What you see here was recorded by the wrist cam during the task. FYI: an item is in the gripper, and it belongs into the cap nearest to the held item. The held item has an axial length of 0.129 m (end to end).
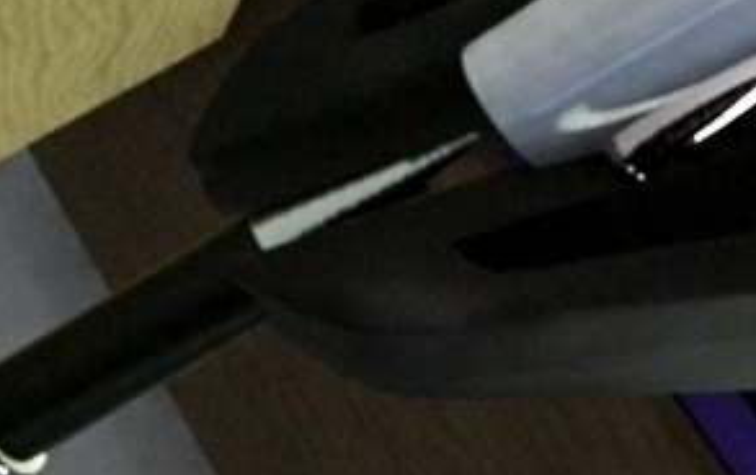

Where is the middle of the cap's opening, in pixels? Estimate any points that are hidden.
[519, 111]
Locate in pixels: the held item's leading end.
[480, 134]
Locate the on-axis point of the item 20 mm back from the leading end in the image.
[183, 311]
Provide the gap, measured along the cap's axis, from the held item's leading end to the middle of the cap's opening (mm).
2.1
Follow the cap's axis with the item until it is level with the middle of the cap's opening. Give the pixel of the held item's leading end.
[516, 113]
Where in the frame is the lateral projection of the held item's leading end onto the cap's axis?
[483, 132]
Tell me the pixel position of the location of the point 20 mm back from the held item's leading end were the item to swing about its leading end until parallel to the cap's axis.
[214, 290]
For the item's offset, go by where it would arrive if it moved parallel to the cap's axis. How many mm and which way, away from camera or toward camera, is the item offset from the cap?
0.7 mm toward the camera.
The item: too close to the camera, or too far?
Too close
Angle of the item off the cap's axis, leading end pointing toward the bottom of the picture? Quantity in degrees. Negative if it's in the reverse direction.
0
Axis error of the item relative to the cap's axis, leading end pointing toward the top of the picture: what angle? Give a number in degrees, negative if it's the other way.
0
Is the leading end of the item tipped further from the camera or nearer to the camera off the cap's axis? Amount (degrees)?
16° further
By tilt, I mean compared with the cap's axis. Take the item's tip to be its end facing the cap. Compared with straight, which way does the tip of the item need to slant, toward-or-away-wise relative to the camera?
Toward the camera
